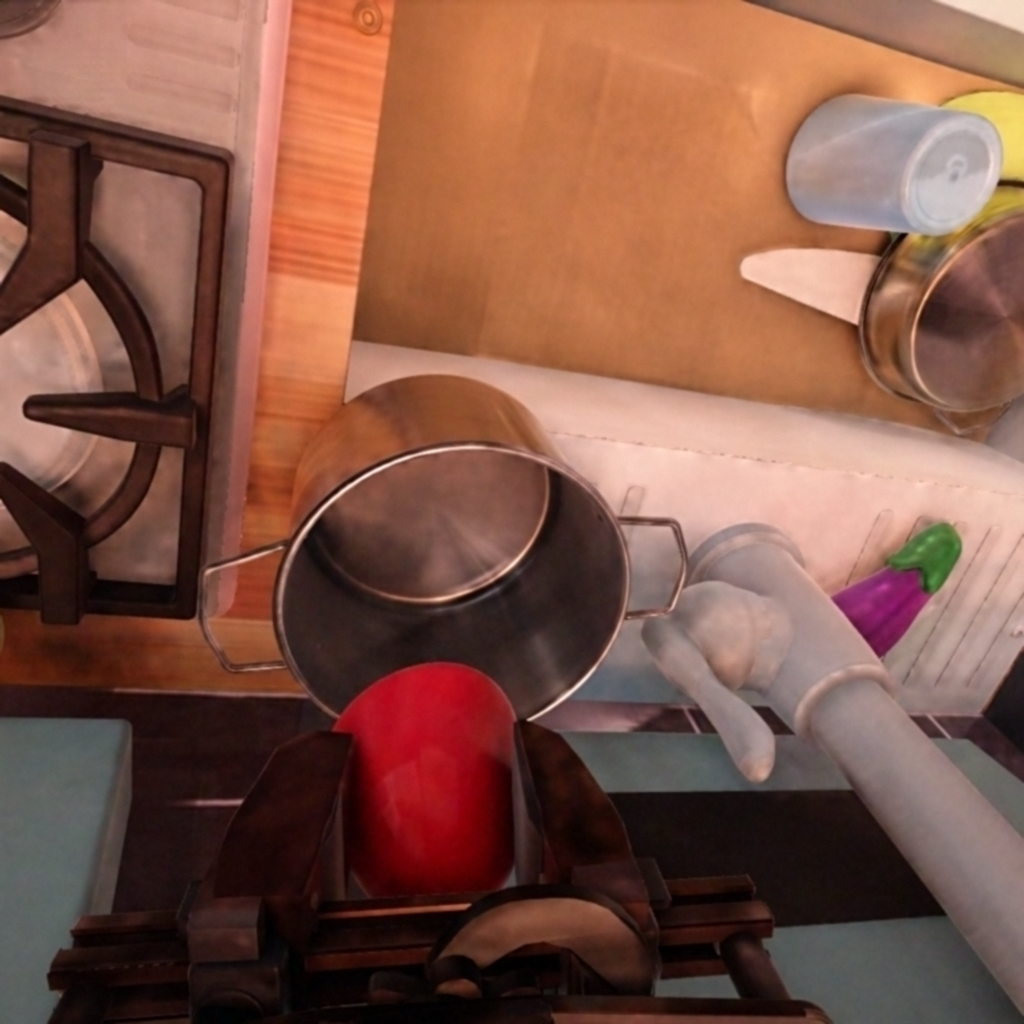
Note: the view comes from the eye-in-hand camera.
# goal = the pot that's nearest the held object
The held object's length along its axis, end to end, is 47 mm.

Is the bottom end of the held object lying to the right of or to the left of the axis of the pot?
left
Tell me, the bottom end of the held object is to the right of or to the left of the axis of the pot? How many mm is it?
15.0 mm left
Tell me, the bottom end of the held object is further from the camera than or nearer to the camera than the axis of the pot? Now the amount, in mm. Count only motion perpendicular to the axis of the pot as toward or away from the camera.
4.6 mm further
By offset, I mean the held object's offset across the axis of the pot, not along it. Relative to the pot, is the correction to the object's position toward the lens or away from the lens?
Toward the lens
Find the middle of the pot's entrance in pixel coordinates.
(460, 609)
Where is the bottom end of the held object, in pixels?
(420, 730)
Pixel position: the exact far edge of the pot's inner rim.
(483, 733)
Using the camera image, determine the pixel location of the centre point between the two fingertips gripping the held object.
(427, 778)
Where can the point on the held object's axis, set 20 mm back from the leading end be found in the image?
(430, 802)
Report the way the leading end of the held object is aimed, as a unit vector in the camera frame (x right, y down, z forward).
[-0.20, -0.48, 0.85]
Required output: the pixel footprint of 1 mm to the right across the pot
3.9
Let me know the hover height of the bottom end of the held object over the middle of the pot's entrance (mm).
34.4
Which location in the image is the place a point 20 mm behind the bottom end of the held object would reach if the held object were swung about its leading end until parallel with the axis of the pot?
(431, 801)
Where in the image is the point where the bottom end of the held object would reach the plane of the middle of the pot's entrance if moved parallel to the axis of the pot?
(406, 636)
